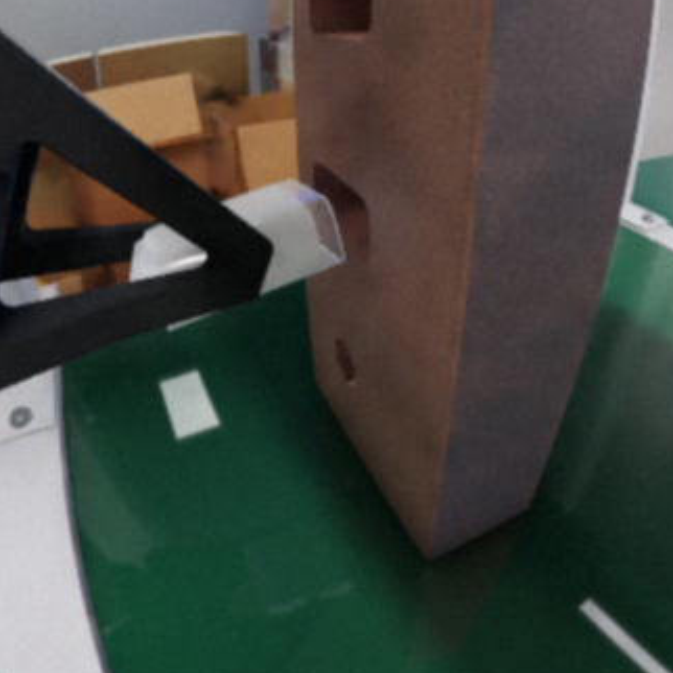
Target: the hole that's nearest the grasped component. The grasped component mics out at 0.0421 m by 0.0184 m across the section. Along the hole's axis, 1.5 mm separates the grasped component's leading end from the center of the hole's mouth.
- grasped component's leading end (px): (333, 209)
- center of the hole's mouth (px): (338, 208)
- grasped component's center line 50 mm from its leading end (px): (165, 271)
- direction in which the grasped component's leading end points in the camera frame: [0.87, -0.35, 0.34]
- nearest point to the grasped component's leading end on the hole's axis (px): (333, 209)
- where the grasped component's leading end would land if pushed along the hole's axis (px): (338, 208)

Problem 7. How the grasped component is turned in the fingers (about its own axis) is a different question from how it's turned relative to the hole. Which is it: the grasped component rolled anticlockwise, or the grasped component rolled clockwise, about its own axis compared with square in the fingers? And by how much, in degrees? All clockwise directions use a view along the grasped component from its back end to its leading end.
anticlockwise, 6.7 deg

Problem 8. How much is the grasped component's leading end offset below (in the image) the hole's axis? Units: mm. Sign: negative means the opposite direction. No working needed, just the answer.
0

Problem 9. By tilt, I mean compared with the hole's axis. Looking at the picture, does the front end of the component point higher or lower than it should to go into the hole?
higher

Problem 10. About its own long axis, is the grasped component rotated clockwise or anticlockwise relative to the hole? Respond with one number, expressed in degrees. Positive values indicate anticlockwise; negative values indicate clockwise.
10.0

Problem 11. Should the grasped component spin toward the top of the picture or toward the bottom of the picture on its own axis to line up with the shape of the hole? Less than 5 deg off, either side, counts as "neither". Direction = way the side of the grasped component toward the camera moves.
down

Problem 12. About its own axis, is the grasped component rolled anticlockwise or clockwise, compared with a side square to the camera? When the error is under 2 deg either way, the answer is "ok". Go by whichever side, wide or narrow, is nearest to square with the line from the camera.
clockwise

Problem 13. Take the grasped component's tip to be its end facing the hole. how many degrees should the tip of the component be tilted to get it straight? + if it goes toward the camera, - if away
-3.5°

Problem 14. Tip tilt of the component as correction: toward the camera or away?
As correction, the tip should be tilted 3.5° away from the camera.
